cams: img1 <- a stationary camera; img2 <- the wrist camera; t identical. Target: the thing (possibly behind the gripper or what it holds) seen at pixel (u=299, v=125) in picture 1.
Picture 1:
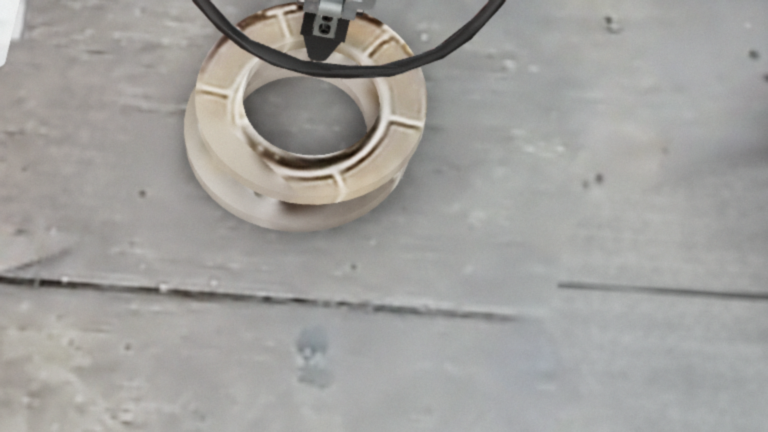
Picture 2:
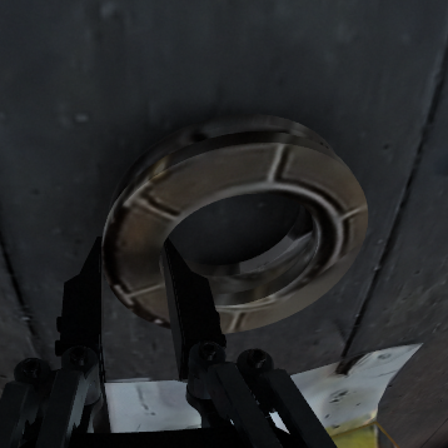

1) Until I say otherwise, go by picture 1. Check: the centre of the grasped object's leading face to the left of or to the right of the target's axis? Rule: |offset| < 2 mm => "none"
Right

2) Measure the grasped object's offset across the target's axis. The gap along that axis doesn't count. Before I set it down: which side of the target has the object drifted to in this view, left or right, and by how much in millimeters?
Right, 5.5 millimeters

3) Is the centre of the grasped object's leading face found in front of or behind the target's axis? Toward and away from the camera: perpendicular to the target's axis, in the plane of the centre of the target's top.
Behind

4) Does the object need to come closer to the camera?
Yes.
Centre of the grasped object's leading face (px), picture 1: (311, 105)
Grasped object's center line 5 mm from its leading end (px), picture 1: (311, 99)
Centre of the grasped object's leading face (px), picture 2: (237, 243)
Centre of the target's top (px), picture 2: (234, 228)
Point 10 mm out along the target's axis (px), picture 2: (239, 245)
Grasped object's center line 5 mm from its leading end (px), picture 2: (239, 252)
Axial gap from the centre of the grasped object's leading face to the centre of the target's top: 13.9 mm
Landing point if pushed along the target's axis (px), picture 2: (230, 219)
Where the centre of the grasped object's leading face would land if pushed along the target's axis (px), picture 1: (311, 121)
